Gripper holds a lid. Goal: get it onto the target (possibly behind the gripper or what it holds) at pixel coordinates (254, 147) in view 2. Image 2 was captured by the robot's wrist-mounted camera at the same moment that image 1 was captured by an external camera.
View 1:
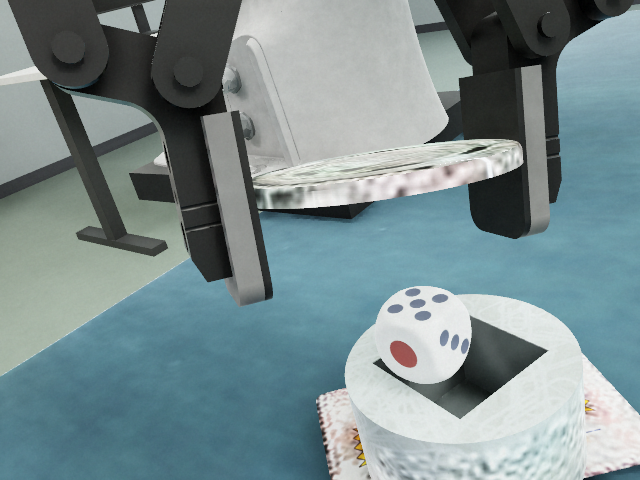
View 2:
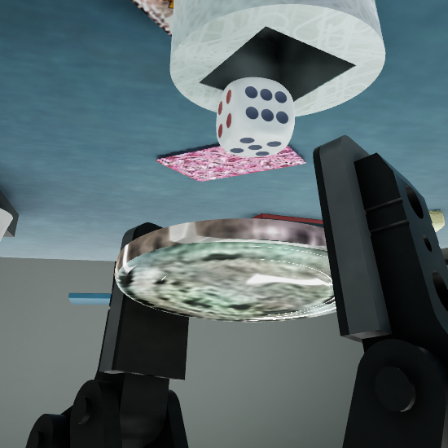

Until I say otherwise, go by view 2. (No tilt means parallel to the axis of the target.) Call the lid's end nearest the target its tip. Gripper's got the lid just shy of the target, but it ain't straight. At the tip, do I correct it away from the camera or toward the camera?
Toward

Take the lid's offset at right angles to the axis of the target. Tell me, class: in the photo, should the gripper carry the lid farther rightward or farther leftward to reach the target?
It should carry it farther rightward.
